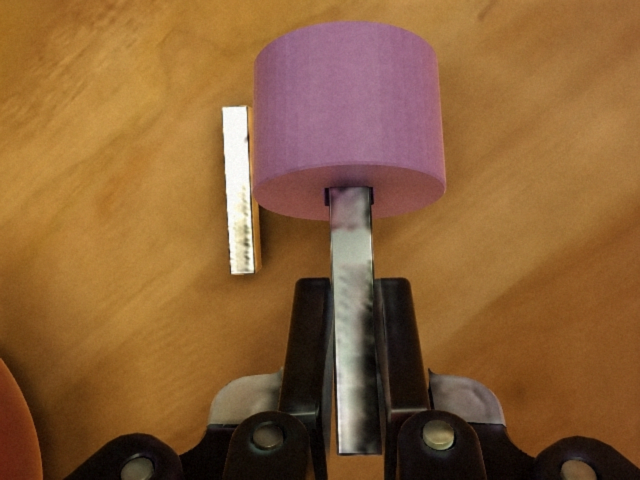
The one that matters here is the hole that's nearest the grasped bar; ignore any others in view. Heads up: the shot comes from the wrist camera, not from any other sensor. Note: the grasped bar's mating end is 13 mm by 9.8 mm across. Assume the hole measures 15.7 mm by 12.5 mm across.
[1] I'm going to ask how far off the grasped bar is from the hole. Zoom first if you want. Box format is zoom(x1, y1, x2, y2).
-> zoom(150, 60, 490, 400)
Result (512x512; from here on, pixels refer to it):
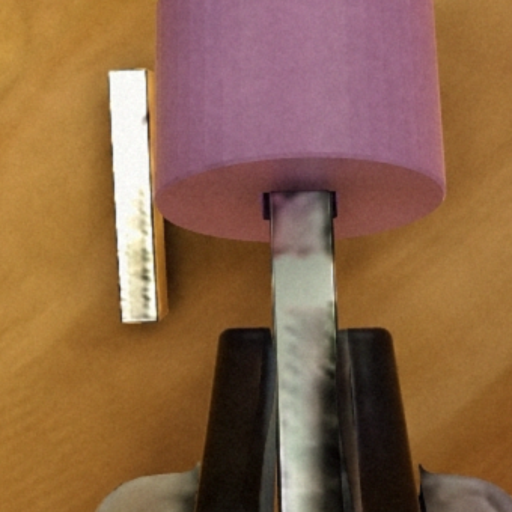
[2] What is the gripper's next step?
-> Tilt the grasped bar's back end 2.0° away from the camera, pivoting on its leading end. Move the grasped bar 6 mm away from the camera. Then push it straight in.
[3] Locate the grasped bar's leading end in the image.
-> (301, 203)
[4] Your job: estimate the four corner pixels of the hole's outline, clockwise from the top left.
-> (257, 192), (339, 189), (337, 218), (263, 220)
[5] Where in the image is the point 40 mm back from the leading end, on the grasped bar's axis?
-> (306, 467)
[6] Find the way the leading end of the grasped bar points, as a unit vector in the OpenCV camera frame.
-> [0.00, -0.97, 0.26]
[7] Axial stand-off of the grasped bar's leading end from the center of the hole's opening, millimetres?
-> 1 mm
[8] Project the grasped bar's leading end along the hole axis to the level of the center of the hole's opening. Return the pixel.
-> (301, 194)
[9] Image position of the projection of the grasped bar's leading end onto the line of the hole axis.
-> (299, 214)
